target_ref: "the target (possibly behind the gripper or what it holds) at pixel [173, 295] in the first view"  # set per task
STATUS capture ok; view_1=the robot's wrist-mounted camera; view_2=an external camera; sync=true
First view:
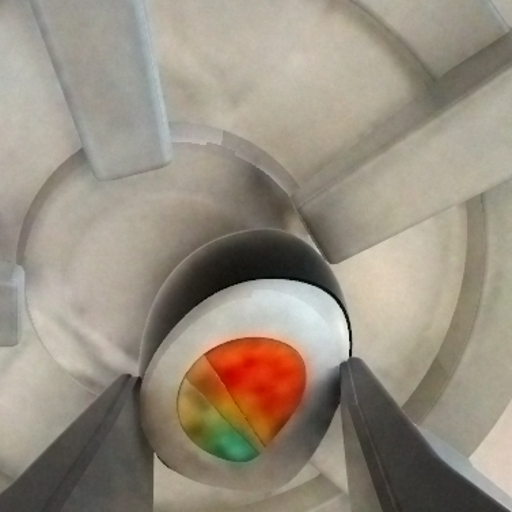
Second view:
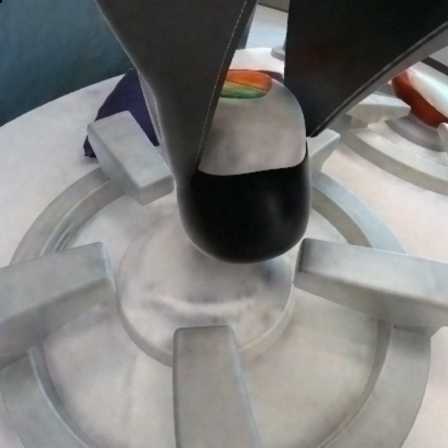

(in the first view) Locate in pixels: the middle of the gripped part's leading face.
[242, 334]

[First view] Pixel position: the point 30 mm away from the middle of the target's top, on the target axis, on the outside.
[180, 382]

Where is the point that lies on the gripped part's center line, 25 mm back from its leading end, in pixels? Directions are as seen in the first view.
[254, 402]

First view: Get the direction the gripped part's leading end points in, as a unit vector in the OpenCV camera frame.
[-0.03, -0.36, 0.93]

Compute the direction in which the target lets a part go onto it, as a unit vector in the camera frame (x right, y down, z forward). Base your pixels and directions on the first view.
[-0.07, -0.44, 0.90]

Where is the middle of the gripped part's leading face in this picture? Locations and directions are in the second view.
[242, 211]

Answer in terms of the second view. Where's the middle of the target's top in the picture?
[202, 258]

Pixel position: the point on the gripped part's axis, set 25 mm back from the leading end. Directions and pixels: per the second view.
[248, 107]

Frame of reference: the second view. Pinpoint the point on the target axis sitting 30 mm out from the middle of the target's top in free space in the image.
[202, 154]

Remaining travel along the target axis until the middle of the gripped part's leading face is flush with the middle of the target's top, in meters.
0.0132 m

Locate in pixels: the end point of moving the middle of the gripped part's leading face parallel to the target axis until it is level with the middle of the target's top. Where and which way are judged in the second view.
[238, 249]

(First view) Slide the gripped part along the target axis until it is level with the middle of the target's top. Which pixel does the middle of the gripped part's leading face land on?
[234, 299]

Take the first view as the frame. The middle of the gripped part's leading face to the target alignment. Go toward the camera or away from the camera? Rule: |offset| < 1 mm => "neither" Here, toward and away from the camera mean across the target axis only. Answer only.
toward

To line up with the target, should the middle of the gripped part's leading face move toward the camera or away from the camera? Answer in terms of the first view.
toward

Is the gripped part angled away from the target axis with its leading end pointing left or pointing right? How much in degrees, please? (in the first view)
right, 1°

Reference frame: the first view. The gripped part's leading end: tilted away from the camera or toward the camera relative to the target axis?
away
